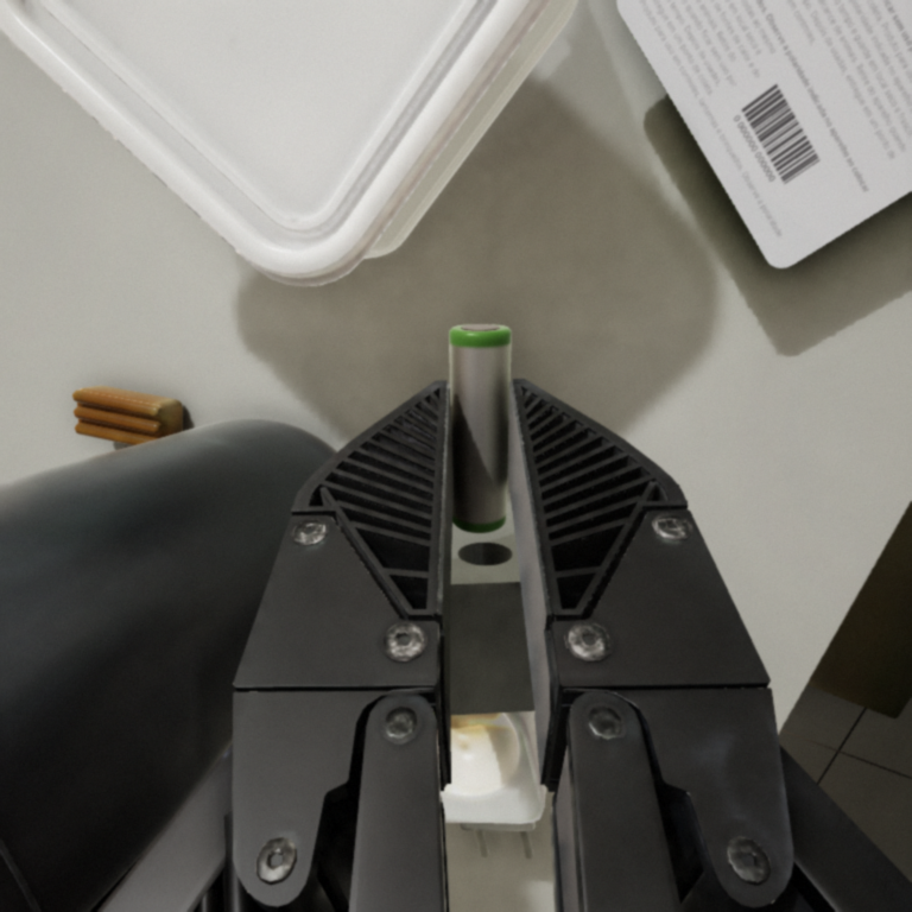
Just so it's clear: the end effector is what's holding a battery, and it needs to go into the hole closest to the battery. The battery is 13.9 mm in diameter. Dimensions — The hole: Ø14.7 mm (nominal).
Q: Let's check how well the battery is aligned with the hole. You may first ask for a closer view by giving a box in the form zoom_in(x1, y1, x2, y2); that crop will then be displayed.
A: zoom_in(340, 310, 660, 630)
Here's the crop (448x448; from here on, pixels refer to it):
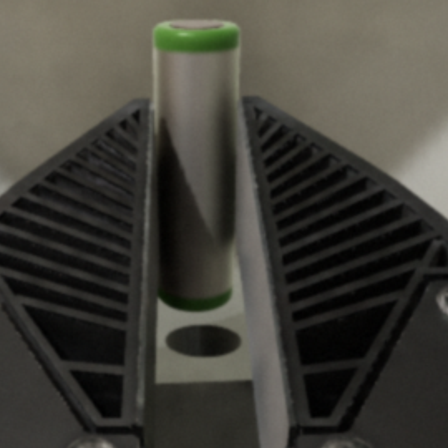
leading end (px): (194, 300)
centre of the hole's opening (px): (203, 340)
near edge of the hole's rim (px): (203, 357)
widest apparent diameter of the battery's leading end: 72 px
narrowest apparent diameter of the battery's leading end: 35 px
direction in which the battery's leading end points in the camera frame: [0.01, 0.93, 0.37]
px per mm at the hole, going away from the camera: 2.2
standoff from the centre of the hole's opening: 10.1 mm
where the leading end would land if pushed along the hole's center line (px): (194, 350)
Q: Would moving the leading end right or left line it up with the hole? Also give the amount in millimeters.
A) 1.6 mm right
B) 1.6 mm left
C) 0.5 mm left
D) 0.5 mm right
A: A
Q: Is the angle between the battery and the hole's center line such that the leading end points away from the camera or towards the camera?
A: away
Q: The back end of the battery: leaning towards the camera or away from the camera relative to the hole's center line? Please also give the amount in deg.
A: towards, 7 deg
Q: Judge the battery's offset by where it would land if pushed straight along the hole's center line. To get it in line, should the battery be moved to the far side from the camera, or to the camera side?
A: To the far side from the camera, 4.7 mm.
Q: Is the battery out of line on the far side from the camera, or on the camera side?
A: On the camera side, 4.7 mm.
